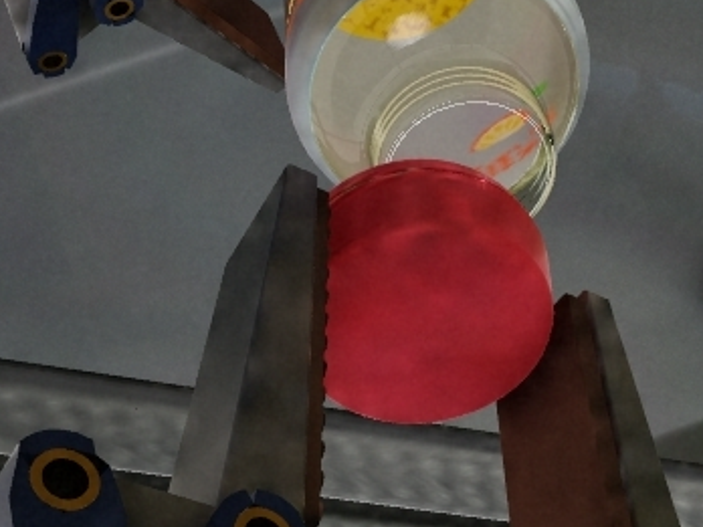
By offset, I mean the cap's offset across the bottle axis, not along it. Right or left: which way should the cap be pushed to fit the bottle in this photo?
It should be pushed to the right.
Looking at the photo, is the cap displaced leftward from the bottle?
Yes
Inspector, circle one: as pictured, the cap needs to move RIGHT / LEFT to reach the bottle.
Right
